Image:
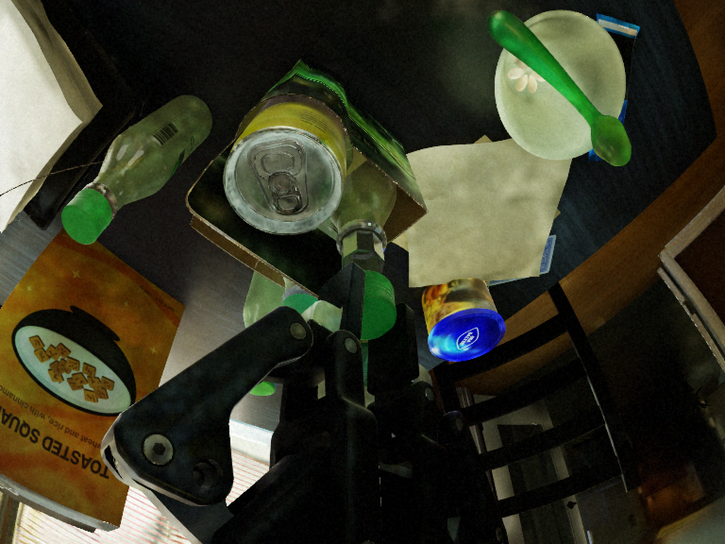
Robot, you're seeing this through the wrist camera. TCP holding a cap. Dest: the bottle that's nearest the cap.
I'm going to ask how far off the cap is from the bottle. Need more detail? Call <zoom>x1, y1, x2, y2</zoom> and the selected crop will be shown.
<zoom>290, 230, 420, 360</zoom>
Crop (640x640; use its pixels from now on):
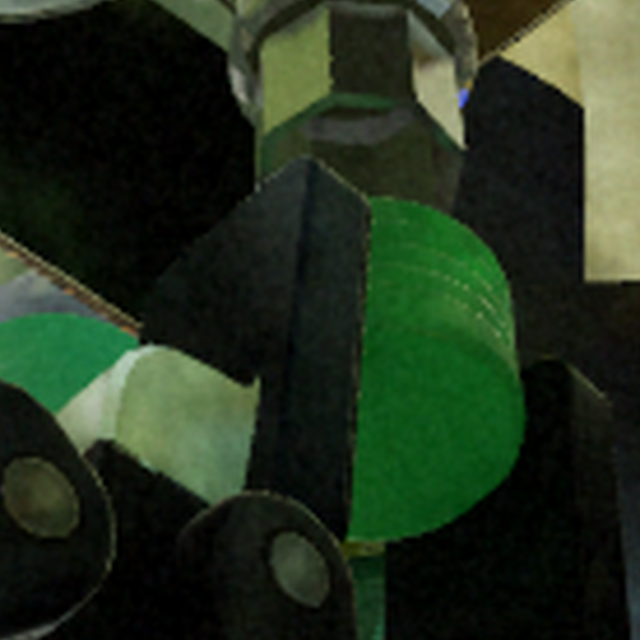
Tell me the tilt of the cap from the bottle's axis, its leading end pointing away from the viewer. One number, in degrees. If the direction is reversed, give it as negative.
+8
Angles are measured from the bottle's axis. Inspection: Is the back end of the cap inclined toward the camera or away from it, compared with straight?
The back end is inclined 8° toward the camera.
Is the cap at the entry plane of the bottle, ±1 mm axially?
no
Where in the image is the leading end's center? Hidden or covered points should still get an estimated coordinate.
(365, 304)
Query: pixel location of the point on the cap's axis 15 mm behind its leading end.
(373, 415)
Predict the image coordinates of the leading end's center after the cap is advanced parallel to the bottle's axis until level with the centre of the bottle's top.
(359, 204)
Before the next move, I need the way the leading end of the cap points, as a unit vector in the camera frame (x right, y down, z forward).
[-0.04, -0.56, 0.83]
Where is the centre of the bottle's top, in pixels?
(359, 175)
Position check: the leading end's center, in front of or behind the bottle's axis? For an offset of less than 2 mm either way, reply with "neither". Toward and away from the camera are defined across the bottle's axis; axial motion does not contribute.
behind
